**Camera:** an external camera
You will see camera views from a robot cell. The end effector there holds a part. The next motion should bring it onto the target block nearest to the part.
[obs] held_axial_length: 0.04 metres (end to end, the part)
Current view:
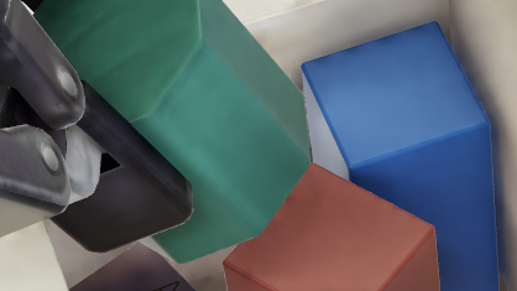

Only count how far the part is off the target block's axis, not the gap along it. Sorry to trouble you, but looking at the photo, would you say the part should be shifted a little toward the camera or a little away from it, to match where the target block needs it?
away
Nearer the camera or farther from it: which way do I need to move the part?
Farther from it.
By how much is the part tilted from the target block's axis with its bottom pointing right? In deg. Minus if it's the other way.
+23
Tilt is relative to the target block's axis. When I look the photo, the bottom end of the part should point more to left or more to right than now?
left
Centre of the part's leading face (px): (213, 164)
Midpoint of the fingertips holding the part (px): (147, 121)
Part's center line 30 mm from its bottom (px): (129, 74)
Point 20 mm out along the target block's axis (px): (319, 178)
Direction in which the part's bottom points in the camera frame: [0.51, 0.55, 0.66]
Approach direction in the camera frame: [0.14, 0.66, 0.74]
